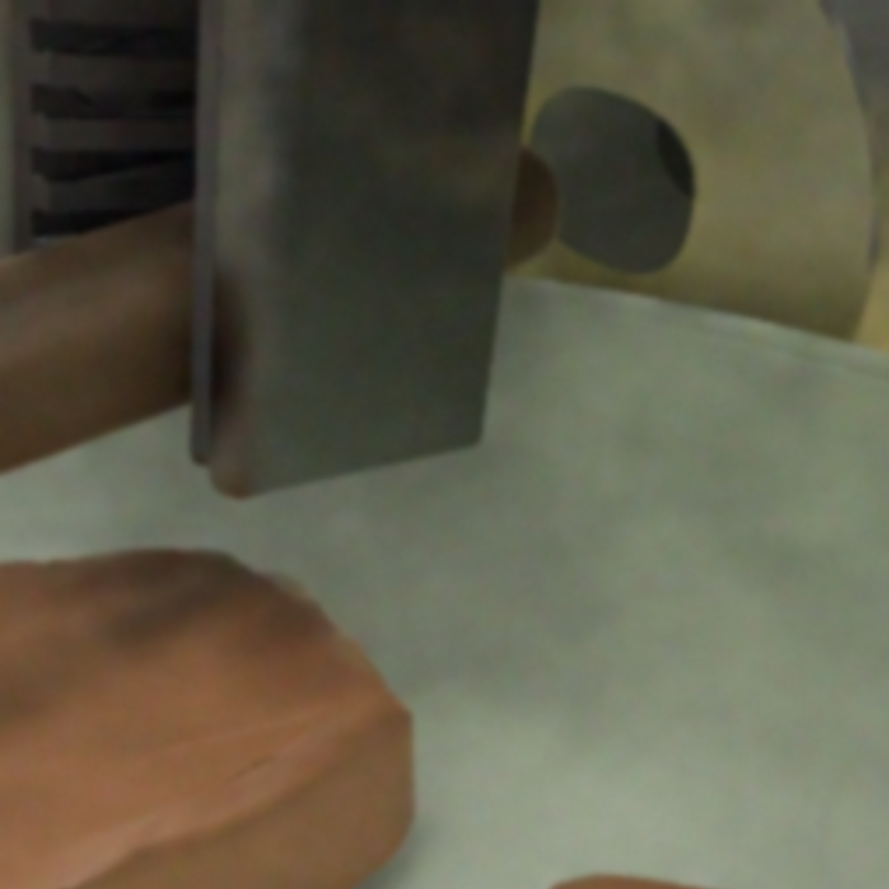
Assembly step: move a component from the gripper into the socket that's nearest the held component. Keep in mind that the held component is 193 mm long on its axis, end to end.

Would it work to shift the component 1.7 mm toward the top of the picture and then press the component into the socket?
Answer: Not yet. That move goes the wrong way. Shift the component 1.7 mm toward the bottom of the picture. Then slide it straight in.
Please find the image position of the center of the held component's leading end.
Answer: [518, 188]
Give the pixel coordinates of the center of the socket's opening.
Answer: [608, 181]
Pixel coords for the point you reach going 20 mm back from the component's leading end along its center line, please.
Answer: [344, 246]
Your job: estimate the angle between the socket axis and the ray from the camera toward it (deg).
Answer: 39
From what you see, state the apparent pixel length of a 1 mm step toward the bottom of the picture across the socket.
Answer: 11.7
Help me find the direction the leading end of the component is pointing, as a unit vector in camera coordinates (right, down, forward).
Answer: [0.62, -0.38, 0.69]
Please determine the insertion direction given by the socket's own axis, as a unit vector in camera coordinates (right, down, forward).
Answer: [0.62, -0.37, 0.70]
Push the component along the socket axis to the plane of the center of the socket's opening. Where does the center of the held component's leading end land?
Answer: [597, 163]
